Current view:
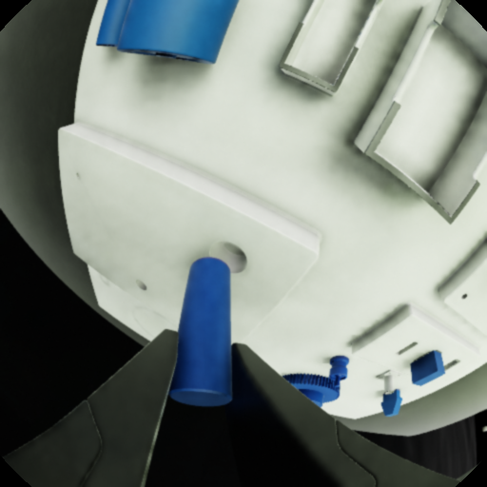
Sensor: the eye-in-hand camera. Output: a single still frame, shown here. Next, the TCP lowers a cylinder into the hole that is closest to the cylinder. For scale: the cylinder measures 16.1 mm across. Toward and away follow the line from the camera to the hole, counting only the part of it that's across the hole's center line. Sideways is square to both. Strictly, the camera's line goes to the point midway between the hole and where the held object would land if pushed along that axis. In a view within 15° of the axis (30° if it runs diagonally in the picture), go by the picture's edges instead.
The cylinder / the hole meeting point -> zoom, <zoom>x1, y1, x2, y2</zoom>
<zoom>70, 210, 310, 450</zoom>
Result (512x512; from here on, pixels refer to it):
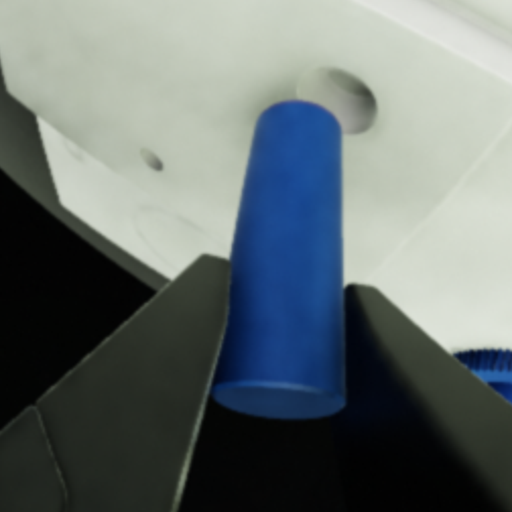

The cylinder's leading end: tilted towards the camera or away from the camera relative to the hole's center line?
away

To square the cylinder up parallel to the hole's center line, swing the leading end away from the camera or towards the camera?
towards

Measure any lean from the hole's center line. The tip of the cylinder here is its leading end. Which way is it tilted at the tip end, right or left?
left

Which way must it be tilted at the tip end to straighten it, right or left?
right
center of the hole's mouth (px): (336, 103)
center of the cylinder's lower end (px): (298, 132)
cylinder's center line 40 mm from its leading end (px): (281, 340)
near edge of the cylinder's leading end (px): (314, 101)
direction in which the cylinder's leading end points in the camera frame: [-0.05, -0.57, 0.82]
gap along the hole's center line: 11.3 mm
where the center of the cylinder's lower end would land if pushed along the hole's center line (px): (321, 96)
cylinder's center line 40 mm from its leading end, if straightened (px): (183, 319)
